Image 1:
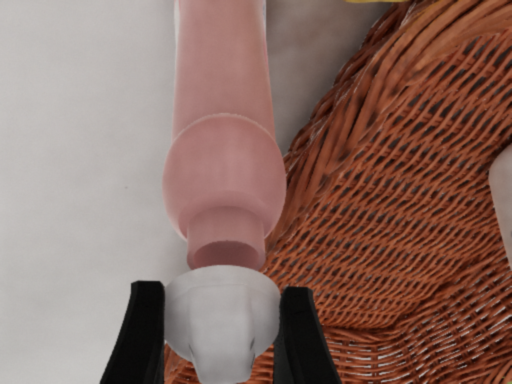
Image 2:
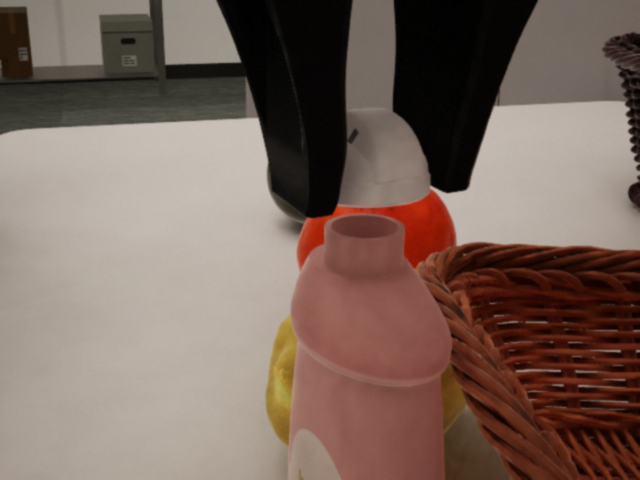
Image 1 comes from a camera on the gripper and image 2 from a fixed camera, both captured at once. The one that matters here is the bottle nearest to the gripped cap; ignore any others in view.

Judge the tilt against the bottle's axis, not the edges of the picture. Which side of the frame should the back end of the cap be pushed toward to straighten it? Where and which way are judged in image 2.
Right

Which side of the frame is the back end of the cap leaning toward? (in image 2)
Left

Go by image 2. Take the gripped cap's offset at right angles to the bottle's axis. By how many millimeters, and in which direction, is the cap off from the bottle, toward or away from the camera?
3.6 mm toward the camera

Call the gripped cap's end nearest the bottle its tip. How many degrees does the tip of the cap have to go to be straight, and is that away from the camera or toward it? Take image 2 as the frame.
5°, away from the camera
